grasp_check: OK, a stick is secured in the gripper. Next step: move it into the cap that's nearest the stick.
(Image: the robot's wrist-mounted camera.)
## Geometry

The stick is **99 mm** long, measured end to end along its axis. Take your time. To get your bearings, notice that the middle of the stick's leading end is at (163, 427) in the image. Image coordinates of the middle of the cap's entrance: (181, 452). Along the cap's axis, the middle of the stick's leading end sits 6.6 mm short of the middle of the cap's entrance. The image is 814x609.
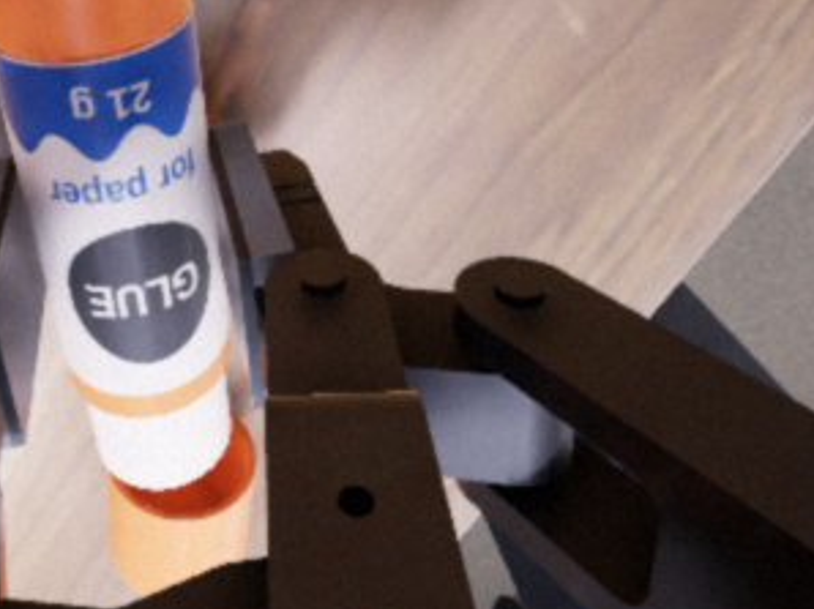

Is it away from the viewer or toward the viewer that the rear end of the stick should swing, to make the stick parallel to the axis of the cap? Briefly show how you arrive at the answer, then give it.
If it were straight, the stick would be seen about 41° from end-on
It's seen about 39° from end-on
Its rear end leans 41 - 39 = 2° toward the viewer, so its leading end points away from the viewer
So: away
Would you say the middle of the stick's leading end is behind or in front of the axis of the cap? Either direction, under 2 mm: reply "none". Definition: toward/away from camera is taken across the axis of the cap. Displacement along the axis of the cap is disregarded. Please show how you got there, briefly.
Leading end at (163, 427), cap at (181, 452)
Gap along the axis ≈ 6.6 mm
Pushed straight in, it lands at (162, 453)
Its miss has a component of 1.7 px toward the viewer
Scale that way ≈ 4.53 px/mm
Offset = 1.7 / 4.53 = 0.4 mm
So: none
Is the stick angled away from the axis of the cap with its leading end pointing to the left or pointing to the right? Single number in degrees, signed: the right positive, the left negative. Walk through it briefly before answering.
Leading end at (163, 427)
50 mm back along its center line: (124, 212)
If it were straight, that would be at (172, 201)
The difference has a component of 46.5 px to the left
At about 6.45 px/mm, that's 46.5 / 6.45 = 7.2 mm
Its rear end leans asin(7.2 / 50) = 8° that way, so its leading end points to the right
So: 8
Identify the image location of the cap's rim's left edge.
(113, 449)
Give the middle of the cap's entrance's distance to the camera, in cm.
16.9 cm
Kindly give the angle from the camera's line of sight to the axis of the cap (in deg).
39
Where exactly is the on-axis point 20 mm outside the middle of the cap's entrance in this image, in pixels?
(185, 373)
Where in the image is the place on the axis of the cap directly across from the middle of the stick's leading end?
(183, 427)
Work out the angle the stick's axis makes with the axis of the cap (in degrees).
9
